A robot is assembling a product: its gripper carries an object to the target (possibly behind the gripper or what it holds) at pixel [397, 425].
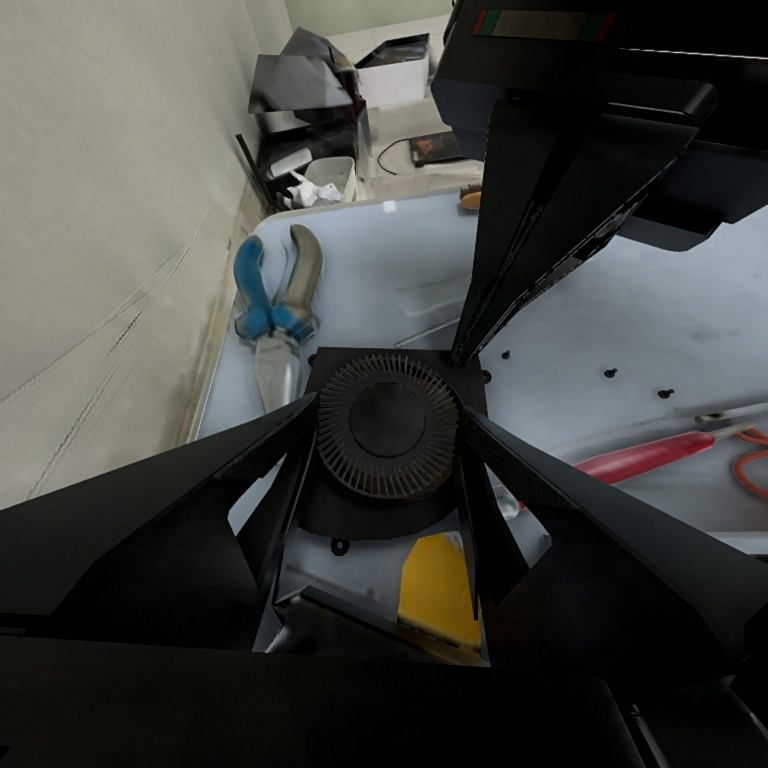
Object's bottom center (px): (386, 420)
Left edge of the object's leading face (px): (315, 438)
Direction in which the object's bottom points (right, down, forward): [-0.05, 0.38, 0.92]
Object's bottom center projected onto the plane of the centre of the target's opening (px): (388, 425)
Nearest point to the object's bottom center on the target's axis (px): (396, 420)
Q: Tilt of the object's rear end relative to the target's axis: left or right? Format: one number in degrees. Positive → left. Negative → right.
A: -8
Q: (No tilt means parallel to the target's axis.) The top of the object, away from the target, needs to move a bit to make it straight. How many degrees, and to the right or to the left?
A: 8° to the left
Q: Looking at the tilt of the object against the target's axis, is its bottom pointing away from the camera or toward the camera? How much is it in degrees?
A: 4° away
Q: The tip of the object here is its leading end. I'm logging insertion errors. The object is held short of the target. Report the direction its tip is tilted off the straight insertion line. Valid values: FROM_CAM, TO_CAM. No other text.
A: FROM_CAM
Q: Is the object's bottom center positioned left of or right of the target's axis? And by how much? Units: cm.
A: 0.41 cm left
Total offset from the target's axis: 0.42 cm
